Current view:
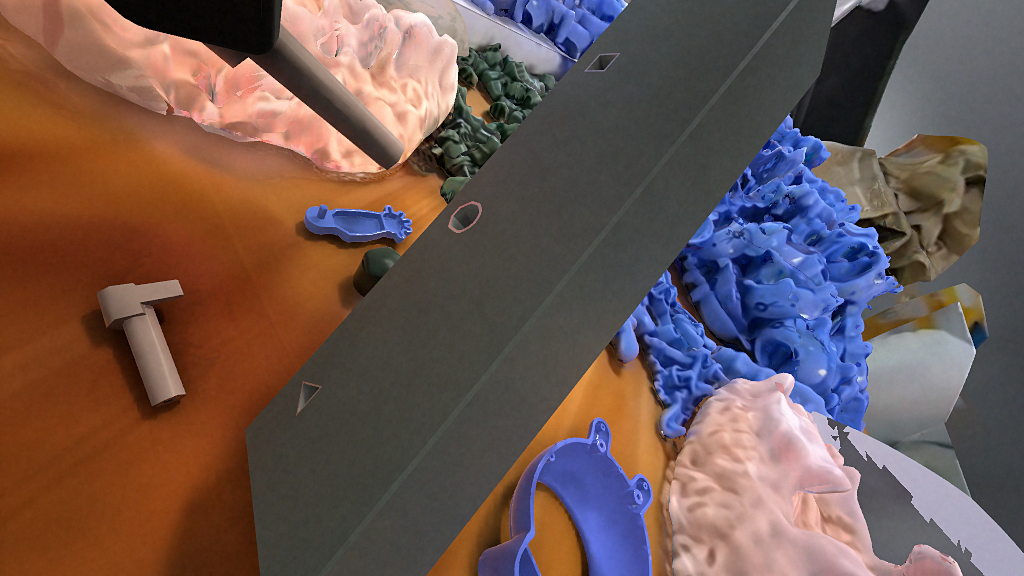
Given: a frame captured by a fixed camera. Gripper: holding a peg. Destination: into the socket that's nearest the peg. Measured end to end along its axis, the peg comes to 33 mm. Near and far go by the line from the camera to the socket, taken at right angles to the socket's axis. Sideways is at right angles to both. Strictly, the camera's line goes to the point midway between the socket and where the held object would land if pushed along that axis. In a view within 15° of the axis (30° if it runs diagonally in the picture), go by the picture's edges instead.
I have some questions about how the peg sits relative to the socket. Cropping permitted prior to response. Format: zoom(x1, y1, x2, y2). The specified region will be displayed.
zoom(210, 10, 490, 290)
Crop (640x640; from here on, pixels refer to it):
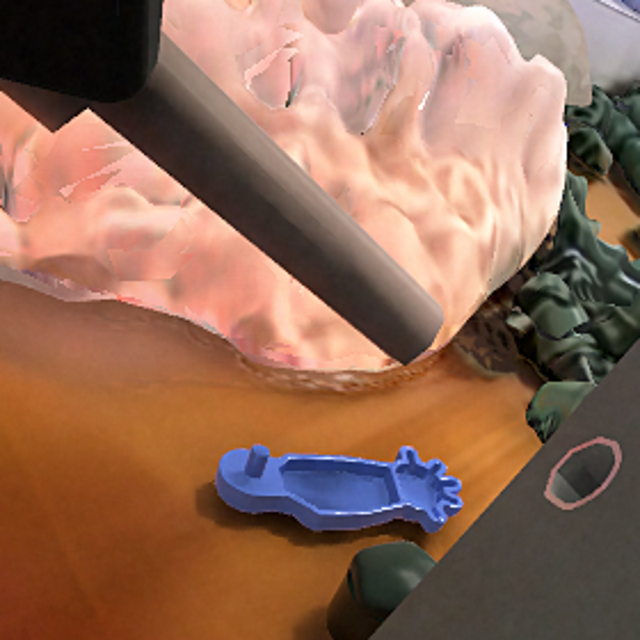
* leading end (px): [416, 334]
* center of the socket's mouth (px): [582, 472]
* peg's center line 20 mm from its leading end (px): [172, 114]
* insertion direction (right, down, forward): [0.46, 0.49, 0.74]
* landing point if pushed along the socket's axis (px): [562, 492]
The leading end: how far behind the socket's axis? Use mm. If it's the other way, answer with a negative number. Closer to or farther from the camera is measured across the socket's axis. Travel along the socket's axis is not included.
-0.2
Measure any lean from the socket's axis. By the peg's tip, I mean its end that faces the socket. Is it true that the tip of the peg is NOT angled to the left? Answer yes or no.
yes
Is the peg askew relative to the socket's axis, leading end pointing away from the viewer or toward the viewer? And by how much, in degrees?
away, 6°
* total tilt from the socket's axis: 7°
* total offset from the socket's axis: 2.9 mm
